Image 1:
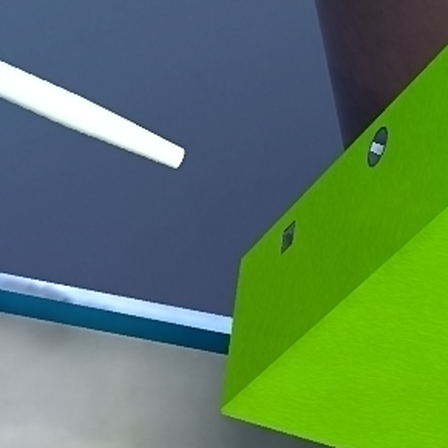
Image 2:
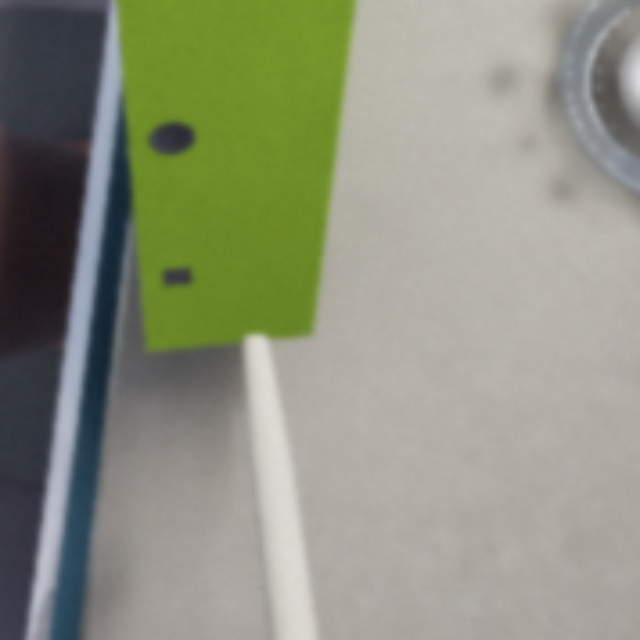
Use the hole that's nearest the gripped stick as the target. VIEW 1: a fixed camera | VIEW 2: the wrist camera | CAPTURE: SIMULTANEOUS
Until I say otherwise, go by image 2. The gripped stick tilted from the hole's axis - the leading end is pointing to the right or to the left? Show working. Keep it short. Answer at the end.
Leading end at (254, 339)
30 mm back along its center line: (283, 566)
If it were straight, that would be at (295, 579)
The difference has a component of 10.0 px to the left
At about 9.39 px/mm, that's 10.0 / 9.39 = 1.1 mm
Its tail end leans asin(1.1 / 30) = 2° that way, so its leading end points to the right
Answer: Right
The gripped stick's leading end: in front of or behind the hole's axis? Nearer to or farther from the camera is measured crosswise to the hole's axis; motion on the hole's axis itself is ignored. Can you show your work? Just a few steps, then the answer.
Image 2: leading end at (254, 339), hole at (172, 138)
Image 1: leading end at (181, 159), hole at (377, 147)
Let g be the gap along the axis, d the offset away from image 2's camera, and s the offset to the right in image 2
s ≈ 6.8 mm
In image 2 it looks 26.6 mm out along the axis: 0.74 g + 0.67 d - 0.02 s = 26.6
In image 1 it looks 11.2 mm across the axis (down is positive): 0.65 d + 0.76 s = 11.2
Solving: g = 27.7 mm, d = 9.3 mm
Answer: Behind
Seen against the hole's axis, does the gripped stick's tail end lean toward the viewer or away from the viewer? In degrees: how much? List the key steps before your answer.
Leading end at (254, 339)
30 mm back along its center line: (283, 566)
If it were straight, that would be at (295, 579)
The difference has a component of 11.7 px toward the viewer
At about 3.46 px/mm, that's 11.7 / 3.46 = 3.4 mm
Its tail end leans asin(3.4 / 30) = 7° that way, so its leading end points away from the viewer
Answer: Toward, 7°
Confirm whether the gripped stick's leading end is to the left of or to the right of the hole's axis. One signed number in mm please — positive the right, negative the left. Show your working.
Leading end at (254, 339), hole at (172, 138)
Gap along the axis ≈ 27.7 mm
Pushed straight in, it lands at (226, 174)
Its miss has a component of 48.3 px to the right
Scale that way ≈ 7.07 px/mm
Offset = 48.3 / 7.07 = 6.8 mm
Answer: 6.8
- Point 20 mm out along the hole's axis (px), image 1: (257, 106)
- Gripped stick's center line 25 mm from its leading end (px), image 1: (32, 93)
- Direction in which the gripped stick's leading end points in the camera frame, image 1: [0.87, 0.38, 0.30]
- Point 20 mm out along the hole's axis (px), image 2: (187, 255)
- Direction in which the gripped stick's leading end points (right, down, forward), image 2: [-0.04, -0.65, 0.76]
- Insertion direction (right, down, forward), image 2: [-0.09, -0.73, 0.68]
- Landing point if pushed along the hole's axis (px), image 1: (348, 214)
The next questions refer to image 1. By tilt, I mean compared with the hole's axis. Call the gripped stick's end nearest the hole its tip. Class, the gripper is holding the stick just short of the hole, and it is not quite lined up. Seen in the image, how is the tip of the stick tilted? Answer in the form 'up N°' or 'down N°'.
down 6°
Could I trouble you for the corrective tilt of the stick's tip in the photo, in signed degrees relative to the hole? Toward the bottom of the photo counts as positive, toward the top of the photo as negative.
-6°
